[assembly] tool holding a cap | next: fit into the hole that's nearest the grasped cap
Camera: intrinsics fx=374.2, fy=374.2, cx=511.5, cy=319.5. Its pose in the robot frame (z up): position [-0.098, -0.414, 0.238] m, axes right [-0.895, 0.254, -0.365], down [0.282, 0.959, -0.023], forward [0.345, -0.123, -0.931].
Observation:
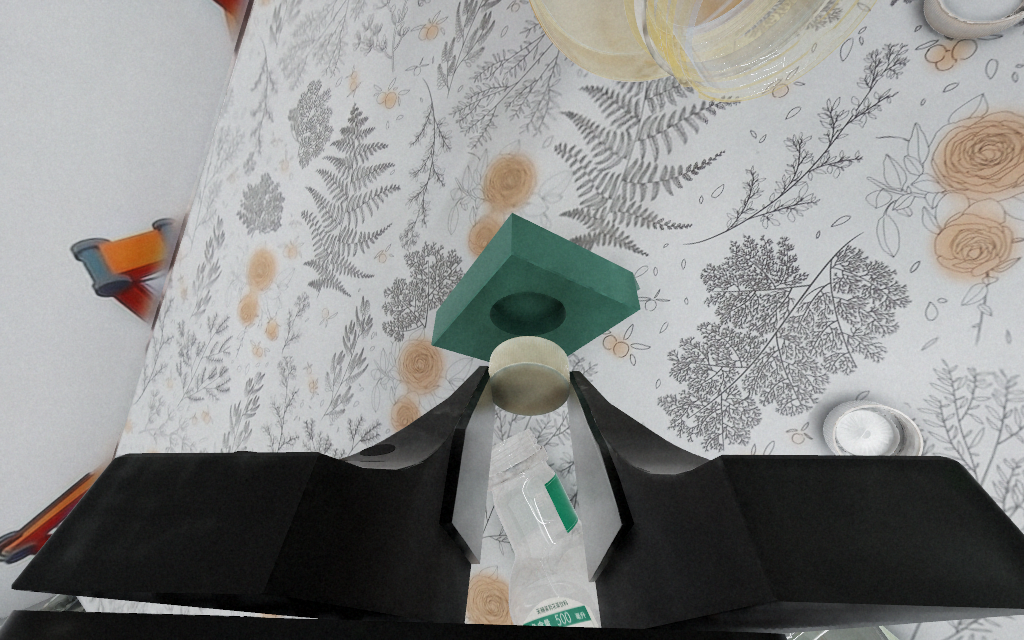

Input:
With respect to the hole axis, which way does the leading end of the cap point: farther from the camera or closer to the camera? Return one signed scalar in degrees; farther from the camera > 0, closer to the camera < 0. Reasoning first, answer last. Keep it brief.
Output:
Leading end at [528, 364]
10 mm back along its center line: [528, 384]
If it were straight, that would be at [529, 388]
The difference has a component of 3.0 px closer to the camera
At about 1.12 px/mm, that's 3.0 / 1.12 = 2.7 mm
Its tail end leans asin(2.7 / 10) = 16° that way, so its leading end points farther from the camera
Answer: 16
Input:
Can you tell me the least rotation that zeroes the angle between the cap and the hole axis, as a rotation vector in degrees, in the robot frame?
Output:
[-15, 3, -4]
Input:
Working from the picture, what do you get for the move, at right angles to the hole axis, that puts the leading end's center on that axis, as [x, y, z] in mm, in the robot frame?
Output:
[-1.4, -1.9, 3.4]
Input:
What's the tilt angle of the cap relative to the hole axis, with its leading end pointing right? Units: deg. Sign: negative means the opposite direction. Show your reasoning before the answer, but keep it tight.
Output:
Leading end at [528, 364]
10 mm back along its center line: [528, 384]
If it were straight, that would be at [529, 388]
The difference has a component of 0.6 px left
At about 2.71 px/mm, that's 0.6 / 2.71 = 0.2 mm
Its tail end leans asin(0.2 / 10) = 1° that way, so its leading end points right
Answer: 1
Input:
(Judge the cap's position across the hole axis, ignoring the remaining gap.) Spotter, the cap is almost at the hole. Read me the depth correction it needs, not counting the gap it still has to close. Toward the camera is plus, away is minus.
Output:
+4.2 mm
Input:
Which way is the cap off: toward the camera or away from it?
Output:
Away from the camera, 4.2 mm.
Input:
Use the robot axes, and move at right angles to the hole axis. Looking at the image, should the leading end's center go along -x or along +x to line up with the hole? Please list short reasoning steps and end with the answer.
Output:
Move right ≈ -0.3 mm, along [-0.91, 0.25, -0.32]
Move farther from the camera ≈ -4.2 mm, along [0.41, 0.45, -0.80]
x: -0.3 × -0.91 + -4.2 × 0.41 = -1.4 mm
Answer: -x
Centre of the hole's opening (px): [527, 315]
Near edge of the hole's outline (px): [527, 292]
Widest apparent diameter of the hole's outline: 76 px
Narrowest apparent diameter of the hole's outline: 44 px
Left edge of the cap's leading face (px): [489, 364]
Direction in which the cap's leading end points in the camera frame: [0.05, -0.65, 0.76]
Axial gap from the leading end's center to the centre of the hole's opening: 20.1 mm
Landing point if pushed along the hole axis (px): [528, 321]
